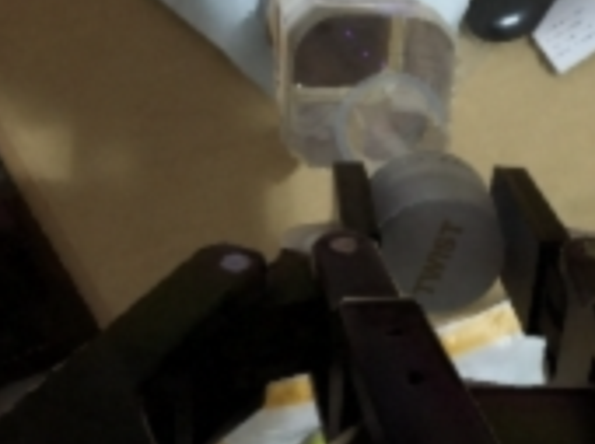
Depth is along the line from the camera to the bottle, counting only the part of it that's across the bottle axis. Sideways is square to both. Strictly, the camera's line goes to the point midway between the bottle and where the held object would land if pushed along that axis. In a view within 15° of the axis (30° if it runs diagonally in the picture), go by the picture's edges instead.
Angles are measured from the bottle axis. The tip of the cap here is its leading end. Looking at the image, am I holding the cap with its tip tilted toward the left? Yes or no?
No

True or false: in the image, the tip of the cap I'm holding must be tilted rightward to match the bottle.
False

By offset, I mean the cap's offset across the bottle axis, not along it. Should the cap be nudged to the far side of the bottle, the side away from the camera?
No

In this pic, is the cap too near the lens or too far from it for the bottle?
Too far
